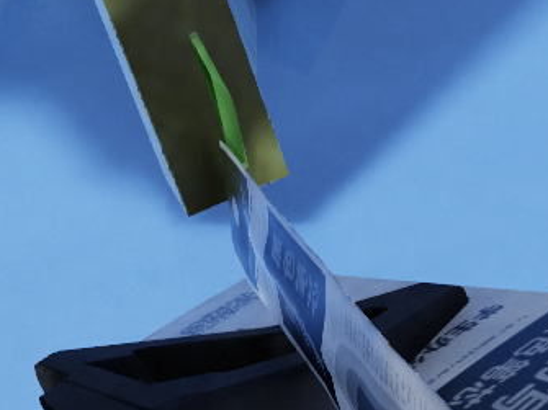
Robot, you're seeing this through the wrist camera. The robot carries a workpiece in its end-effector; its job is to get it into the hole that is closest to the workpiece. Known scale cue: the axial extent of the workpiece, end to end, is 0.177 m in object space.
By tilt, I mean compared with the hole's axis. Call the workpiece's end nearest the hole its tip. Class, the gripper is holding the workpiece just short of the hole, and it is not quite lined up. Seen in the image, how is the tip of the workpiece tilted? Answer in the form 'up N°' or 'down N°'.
down 3.0°
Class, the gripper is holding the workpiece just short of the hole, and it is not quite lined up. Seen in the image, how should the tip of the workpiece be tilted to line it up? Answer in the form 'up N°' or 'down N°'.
up 3.0°
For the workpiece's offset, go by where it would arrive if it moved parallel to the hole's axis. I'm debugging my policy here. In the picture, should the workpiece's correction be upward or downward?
Upward
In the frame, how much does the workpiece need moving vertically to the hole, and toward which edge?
19.3 mm, toward the top edge
